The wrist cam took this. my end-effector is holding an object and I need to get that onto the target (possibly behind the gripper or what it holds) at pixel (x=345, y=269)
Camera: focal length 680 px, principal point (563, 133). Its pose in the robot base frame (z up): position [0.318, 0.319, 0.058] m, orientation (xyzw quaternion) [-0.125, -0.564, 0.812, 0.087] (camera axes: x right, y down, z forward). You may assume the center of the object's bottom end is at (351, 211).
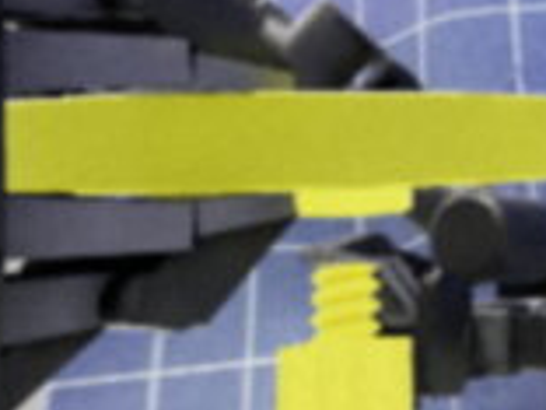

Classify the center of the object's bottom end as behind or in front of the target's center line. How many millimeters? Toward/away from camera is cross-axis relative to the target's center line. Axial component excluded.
Unclear from this view: probably between 15.0 mm in front and 14.0 mm behind. A closer look or another angle would help.
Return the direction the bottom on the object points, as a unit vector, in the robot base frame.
[-0.01, -0.33, -0.95]
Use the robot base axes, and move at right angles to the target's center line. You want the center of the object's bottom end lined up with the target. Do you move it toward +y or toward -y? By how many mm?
Can't tell exactly from this view: somewhere between 6.0 mm -y and 22.0 mm +y. A closer look or another angle would help.
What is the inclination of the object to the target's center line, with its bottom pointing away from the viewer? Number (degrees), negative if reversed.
19
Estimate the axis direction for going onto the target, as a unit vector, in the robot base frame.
[0.00, 0.00, -1.00]
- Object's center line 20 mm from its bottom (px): (350, 153)
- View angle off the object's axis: 85 deg
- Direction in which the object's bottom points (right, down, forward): [0.02, 1.00, -0.02]
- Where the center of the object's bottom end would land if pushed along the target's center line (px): (351, 269)
